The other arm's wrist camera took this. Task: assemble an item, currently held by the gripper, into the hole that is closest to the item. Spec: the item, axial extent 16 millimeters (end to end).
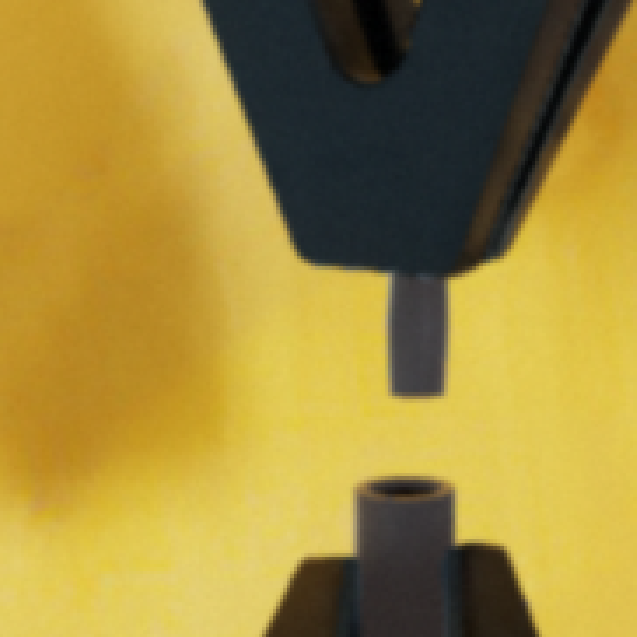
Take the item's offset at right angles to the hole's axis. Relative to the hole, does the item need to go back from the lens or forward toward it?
Back from the lens, 2.9 mm.
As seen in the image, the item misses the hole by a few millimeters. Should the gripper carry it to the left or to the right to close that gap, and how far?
To the left, 0.9 mm
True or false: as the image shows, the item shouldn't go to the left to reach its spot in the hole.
False
